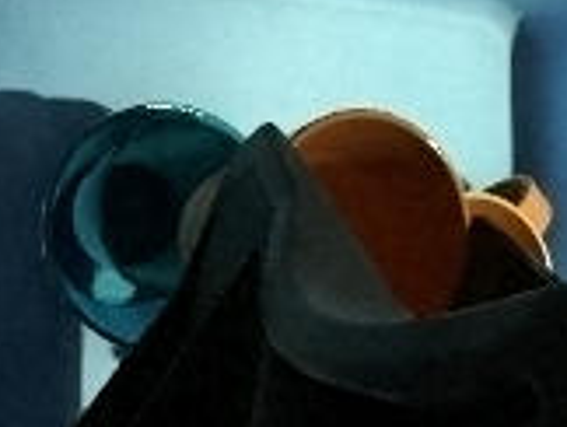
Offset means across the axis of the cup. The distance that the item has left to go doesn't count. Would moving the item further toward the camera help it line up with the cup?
Yes
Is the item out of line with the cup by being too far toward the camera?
No
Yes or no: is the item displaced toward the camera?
No
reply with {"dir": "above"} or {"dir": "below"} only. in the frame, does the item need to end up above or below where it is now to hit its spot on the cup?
{"dir": "above"}
